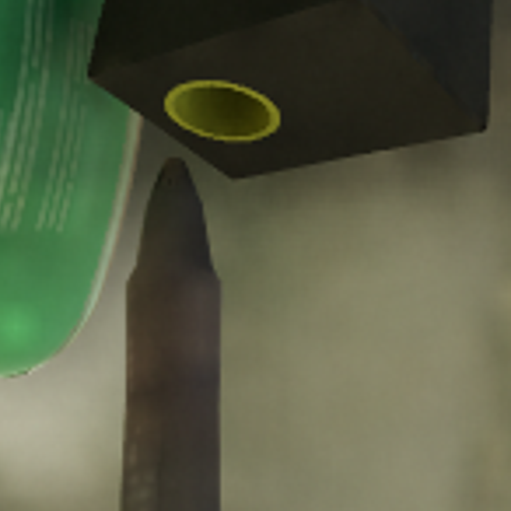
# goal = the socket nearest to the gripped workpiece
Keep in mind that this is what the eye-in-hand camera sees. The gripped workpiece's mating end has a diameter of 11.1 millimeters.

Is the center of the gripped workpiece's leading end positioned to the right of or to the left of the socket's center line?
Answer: Left

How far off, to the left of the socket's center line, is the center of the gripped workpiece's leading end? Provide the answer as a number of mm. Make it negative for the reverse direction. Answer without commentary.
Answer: 4.6

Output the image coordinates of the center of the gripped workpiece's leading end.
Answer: [174, 162]

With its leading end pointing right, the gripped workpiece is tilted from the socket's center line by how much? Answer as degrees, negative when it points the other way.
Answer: -9

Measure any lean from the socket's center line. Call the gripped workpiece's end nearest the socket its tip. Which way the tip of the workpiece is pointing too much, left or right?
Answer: It points too much to the left.

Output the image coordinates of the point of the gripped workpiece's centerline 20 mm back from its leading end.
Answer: [173, 319]

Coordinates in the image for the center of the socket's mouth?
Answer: [222, 112]

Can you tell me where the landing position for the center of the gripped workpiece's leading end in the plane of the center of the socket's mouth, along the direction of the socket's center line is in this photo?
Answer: [186, 100]

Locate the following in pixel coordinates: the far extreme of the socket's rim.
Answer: [217, 135]

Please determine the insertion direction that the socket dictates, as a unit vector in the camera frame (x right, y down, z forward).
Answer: [0.20, -0.95, 0.23]

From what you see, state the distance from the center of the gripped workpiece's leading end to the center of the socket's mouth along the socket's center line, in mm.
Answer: 8.7
